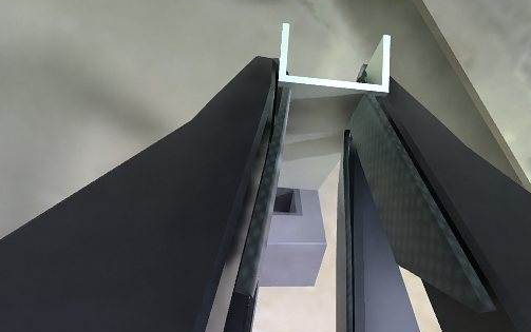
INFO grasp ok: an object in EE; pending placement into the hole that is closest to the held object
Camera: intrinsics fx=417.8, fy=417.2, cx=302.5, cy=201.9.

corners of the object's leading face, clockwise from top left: (270, 158), (319, 163), (317, 190), (267, 186)

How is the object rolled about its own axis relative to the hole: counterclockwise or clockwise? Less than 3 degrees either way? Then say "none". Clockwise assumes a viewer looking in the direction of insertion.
clockwise

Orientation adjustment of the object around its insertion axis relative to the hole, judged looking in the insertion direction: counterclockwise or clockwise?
counterclockwise
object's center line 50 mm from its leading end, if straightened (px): (321, 20)

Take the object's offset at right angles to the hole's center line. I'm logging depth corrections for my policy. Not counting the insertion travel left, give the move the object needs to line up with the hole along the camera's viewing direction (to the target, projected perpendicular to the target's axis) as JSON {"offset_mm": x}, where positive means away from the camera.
{"offset_mm": 5}

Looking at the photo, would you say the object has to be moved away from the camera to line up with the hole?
Yes

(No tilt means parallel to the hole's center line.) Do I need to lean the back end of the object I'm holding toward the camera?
No.
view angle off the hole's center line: 43 degrees
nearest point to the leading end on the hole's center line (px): (274, 160)
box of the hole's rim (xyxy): [243, 187, 296, 212]
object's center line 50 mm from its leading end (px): (313, 118)
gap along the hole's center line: 19 mm
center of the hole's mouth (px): (269, 199)

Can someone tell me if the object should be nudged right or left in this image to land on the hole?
It should be nudged left.
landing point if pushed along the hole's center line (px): (286, 213)
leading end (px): (293, 174)

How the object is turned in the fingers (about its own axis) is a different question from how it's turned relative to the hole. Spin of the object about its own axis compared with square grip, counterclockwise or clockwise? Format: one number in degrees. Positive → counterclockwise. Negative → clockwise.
2
